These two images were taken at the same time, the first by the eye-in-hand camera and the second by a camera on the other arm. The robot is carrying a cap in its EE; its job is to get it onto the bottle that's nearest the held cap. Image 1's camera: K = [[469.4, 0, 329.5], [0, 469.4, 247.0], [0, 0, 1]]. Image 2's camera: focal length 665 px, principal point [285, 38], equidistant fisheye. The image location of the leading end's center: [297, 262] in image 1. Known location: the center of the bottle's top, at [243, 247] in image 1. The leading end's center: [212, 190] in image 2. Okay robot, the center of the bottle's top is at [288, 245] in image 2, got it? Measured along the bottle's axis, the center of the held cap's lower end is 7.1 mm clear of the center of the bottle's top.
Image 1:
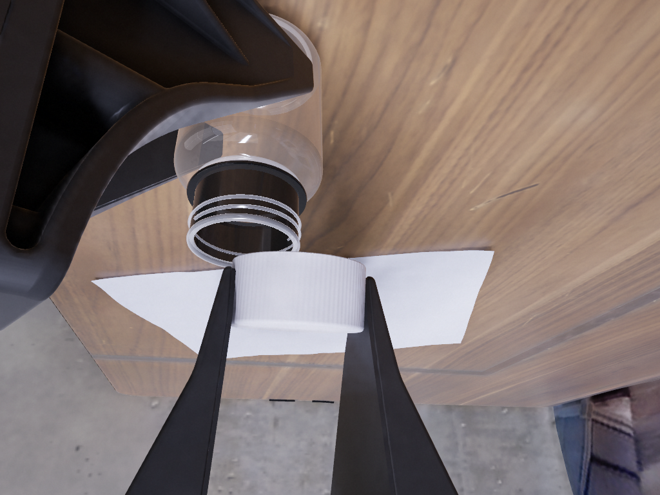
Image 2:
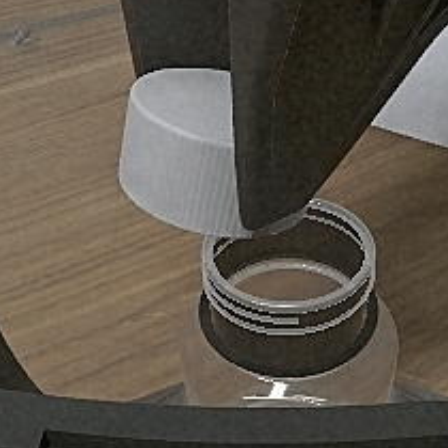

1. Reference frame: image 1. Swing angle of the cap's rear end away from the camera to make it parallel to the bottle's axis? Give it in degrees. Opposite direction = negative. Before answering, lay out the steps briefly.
If it were straight, the cap would be seen about 64° from end-on
It's seen about 79° from end-on
Its rear end leans 79 - 64 = 15° farther from the camera, so its leading end points closer to the camera
So: -15
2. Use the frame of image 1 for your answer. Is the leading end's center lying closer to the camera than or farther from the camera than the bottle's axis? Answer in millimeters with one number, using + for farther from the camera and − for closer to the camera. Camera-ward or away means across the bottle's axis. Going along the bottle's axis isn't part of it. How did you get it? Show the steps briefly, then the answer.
Image 1: leading end at [297, 262], bottle at [243, 247]
Image 2: leading end at [212, 190], bottle at [288, 245]
Let g be the gap along the axis, d the offset away from image 1's camera, and s the offset to the right in image 1
s ≈ 15.4 mm
In image 1 it looks 3.0 mm out along the axis: 0.88 g + 0.47 d - 0.03 s = 3.0
In image 2 it looks -14.5 mm across the axis (right is positive): 0.76 d - 0.64 s = -14.5
Solving: g = 7.2 mm, d = -6.1 mm
So: -6.1
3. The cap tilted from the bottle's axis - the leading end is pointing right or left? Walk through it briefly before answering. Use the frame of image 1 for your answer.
Leading end at [297, 262]
10 mm back along its center line: [295, 298]
If it were straight, that would be at [296, 296]
The difference has a component of 1.0 px left
At about 3.69 px/mm, that's 1.0 / 3.69 = 0.3 mm
Its rear end leans asin(0.3 / 10) = 2° that way, so its leading end points right
So: right
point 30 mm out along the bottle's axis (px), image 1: [235, 348]
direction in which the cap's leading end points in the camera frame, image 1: [0.05, -0.97, 0.23]
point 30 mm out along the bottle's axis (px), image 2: [287, 107]
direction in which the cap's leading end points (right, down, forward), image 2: [-0.21, 0.94, 0.25]
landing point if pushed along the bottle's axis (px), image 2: [215, 218]
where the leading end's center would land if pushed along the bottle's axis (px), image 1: [297, 240]
